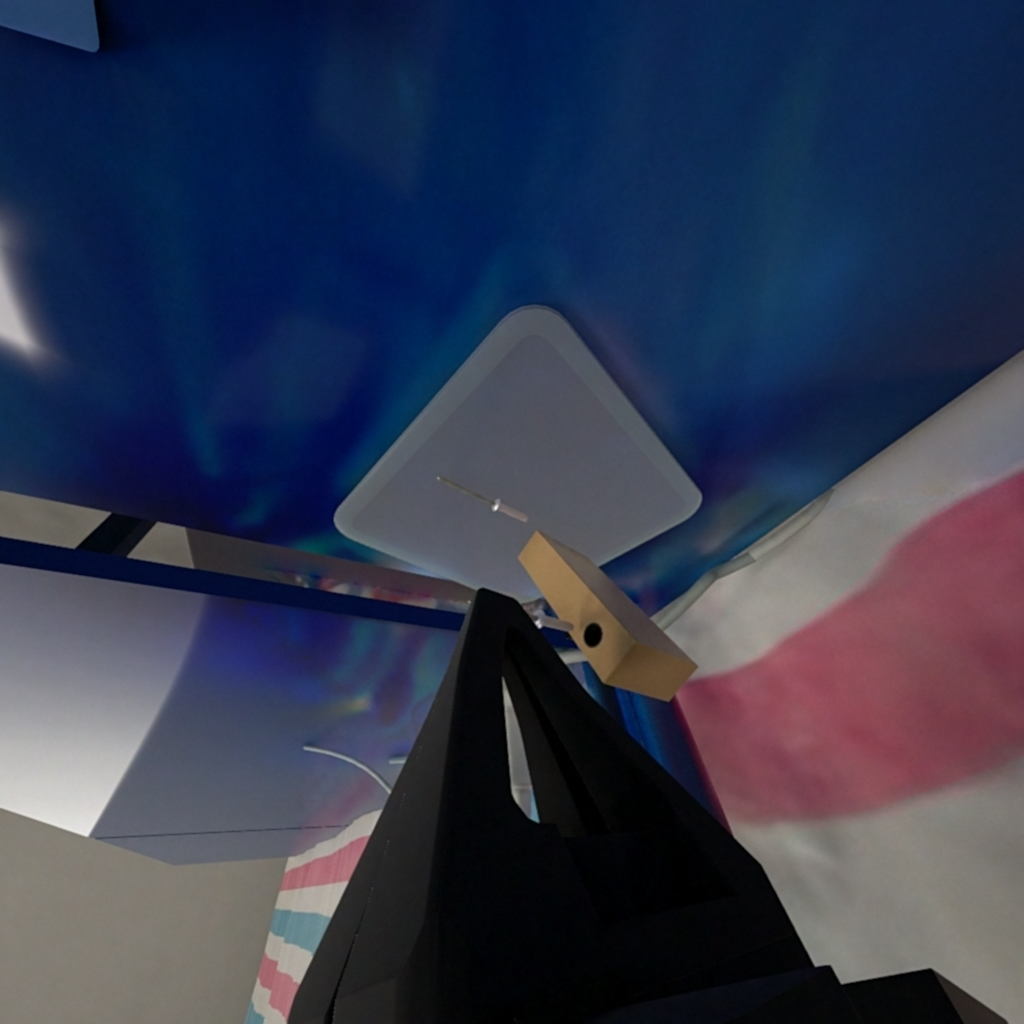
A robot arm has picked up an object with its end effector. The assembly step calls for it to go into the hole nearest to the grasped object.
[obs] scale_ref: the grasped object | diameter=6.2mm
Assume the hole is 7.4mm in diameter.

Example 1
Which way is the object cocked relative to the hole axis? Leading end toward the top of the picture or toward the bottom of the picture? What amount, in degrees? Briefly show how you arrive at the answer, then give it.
Leading end at [572, 627]
30 mm back along its center line: [511, 612]
If it were straight, that would be at [509, 603]
The difference has a component of 7.1 px toward the bottom of the picture
At about 3.23 px/mm, that's 7.1 / 3.23 = 2.2 mm
Its tail end leans asin(2.2 / 30) = 4° that way, so its leading end points toward the top of the picture
Answer: Up, 4°

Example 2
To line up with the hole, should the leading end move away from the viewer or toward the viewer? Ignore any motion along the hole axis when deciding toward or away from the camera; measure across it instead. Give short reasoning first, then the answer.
Leading end at [572, 627], hole at [592, 635]
Gap along the axis ≈ 3.2 mm
Pushed straight in, it lands at [577, 629]
Its miss has a component of 15.8 px away from the viewer
Scale that way ≈ 2.14 px/mm
Offset = 15.8 / 2.14 = 7.4 mm
Answer: Toward

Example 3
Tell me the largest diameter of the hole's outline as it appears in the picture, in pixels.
21 px

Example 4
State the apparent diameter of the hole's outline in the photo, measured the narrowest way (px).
16 px

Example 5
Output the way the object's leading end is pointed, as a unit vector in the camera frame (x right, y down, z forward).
[0.74, 0.35, 0.57]

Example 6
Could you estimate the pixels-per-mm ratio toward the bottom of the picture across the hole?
2.9

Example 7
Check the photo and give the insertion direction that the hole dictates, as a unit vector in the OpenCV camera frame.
[0.76, 0.42, 0.49]

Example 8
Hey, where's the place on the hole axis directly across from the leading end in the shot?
[586, 632]
